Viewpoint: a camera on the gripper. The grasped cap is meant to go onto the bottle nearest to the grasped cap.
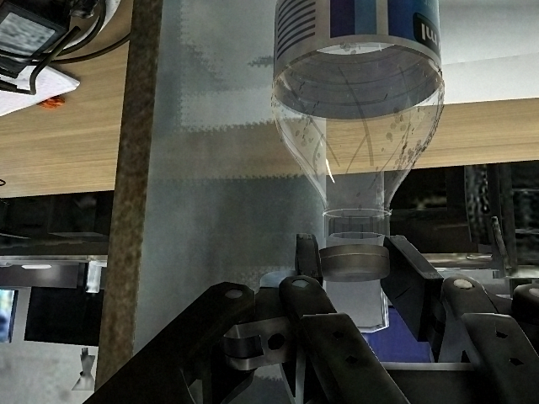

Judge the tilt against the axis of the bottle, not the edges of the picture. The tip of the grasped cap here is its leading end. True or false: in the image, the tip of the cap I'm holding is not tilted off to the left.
False

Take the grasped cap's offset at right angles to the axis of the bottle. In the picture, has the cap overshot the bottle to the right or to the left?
It has overshot to the left.

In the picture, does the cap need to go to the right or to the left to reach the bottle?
It needs to go to the right.

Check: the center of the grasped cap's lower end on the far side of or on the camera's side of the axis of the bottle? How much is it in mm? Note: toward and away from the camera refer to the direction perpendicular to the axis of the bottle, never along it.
Hard to tell from this view: probably between 6 mm to the camera's side and 6 mm to the far side. I'd look again from closer, or from another side.

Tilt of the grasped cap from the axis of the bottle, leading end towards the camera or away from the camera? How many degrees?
Away, 5°

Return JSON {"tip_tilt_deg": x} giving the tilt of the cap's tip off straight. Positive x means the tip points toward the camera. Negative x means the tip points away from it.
{"tip_tilt_deg": -5}
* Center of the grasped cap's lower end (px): (351, 251)
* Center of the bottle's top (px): (356, 235)
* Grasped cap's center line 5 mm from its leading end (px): (352, 265)
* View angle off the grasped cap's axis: 79°
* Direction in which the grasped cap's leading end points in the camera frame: [-0.01, -0.95, 0.31]

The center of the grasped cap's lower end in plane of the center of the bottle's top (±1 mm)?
No
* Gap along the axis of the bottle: 6 mm
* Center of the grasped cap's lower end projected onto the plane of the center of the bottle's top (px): (351, 235)
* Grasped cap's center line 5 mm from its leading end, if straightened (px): (351, 265)
